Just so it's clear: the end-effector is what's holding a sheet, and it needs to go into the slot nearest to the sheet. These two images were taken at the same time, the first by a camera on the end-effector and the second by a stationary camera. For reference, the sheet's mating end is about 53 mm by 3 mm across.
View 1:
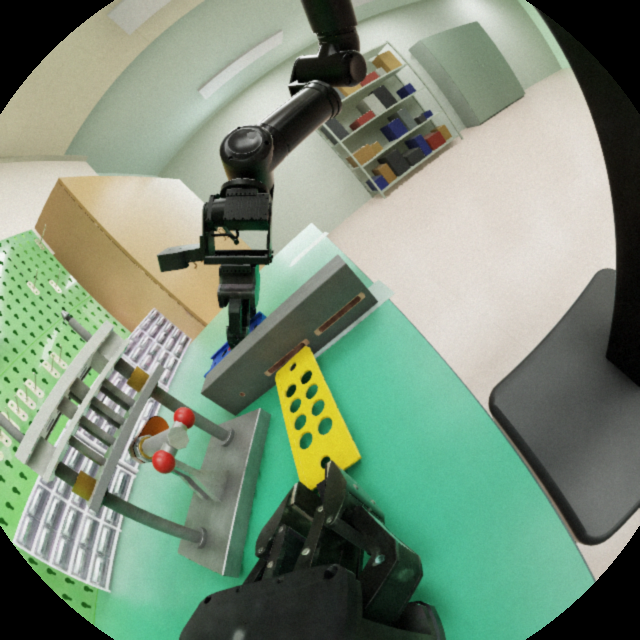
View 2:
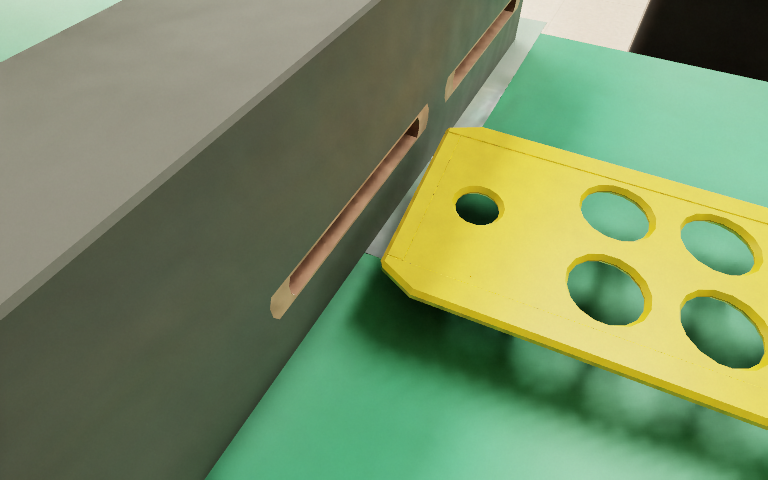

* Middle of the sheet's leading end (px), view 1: x=291, y=359
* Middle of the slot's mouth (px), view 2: x=364, y=195
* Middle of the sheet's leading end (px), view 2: x=417, y=189
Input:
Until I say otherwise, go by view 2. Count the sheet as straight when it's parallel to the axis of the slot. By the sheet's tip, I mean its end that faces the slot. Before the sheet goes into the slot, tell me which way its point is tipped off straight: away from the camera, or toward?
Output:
Toward
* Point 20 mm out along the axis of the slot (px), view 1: x=286, y=369
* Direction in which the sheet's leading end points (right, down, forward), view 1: [-0.27, -0.43, 0.86]
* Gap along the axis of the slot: 9.6 mm
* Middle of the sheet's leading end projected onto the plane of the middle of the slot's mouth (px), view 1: x=290, y=354
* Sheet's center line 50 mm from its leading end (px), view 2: x=648, y=263
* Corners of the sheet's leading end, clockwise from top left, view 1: x=275, y=372, x=305, y=345, x=307, y=346, x=277, y=373
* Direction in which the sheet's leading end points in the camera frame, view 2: [-0.93, -0.32, 0.20]
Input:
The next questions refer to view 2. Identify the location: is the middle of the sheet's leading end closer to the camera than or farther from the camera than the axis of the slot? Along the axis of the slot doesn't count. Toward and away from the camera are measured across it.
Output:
Farther
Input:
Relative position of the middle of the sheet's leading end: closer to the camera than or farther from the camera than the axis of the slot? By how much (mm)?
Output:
Farther, 4.6 mm
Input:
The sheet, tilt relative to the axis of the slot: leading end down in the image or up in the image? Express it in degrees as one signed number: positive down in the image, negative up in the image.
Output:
2
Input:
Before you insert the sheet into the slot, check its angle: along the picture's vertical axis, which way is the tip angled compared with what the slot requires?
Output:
Down
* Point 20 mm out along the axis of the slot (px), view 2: x=447, y=226
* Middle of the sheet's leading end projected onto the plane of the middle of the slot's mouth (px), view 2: x=379, y=176
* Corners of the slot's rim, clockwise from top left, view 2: x=419, y=115, x=418, y=135, x=293, y=299, x=287, y=280
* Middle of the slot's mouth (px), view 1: x=286, y=358
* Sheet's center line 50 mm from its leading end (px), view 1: x=300, y=389
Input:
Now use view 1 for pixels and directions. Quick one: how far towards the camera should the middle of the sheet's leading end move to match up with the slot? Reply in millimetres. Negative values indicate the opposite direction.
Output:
-4.7
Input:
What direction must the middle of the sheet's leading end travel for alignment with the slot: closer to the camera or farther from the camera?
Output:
Farther
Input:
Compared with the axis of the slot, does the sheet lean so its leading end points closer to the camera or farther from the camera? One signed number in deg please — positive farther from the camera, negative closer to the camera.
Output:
1
